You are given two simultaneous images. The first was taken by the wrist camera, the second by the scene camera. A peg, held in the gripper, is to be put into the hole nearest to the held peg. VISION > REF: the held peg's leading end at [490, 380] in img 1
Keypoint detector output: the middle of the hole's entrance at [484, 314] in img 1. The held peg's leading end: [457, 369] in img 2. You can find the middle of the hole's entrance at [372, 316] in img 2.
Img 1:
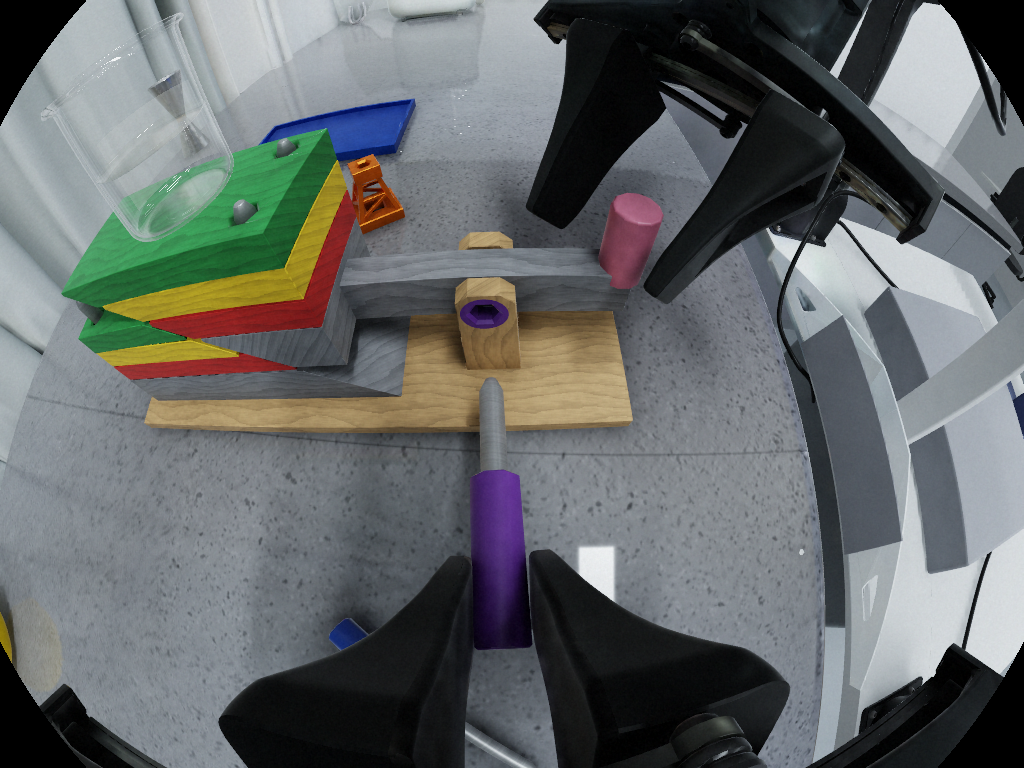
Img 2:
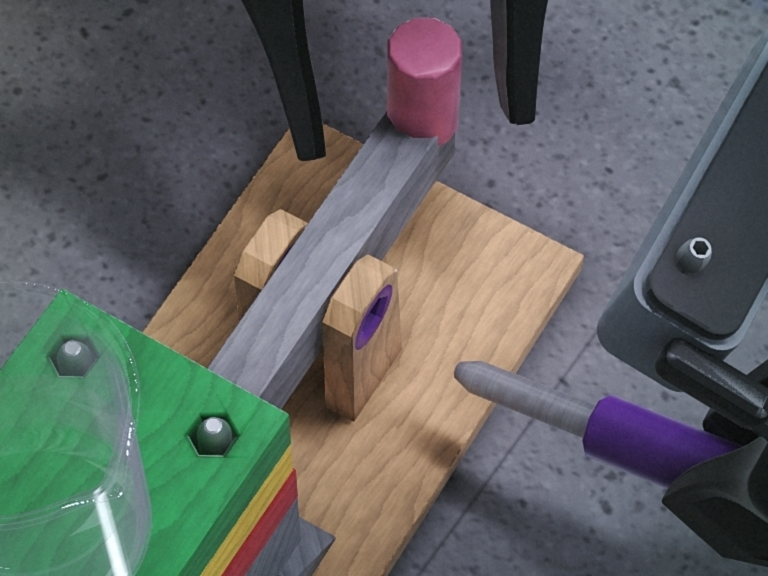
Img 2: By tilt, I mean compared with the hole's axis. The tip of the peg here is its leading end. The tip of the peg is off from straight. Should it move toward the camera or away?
toward

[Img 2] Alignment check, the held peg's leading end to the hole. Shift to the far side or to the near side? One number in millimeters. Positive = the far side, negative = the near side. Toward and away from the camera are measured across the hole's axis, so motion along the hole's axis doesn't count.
-8

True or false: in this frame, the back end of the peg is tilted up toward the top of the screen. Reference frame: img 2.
True

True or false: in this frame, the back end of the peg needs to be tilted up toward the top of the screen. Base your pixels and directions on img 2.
False
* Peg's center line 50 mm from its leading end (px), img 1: [496, 524]
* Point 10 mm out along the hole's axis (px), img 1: [484, 338]
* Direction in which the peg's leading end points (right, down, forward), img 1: [-0.06, -0.79, 0.61]
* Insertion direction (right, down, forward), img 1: [-0.03, -0.89, 0.45]
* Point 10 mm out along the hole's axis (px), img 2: [410, 336]
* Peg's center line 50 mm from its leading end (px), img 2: [651, 446]
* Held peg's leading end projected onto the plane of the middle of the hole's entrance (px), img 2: [376, 326]
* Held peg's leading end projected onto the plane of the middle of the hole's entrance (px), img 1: [490, 327]
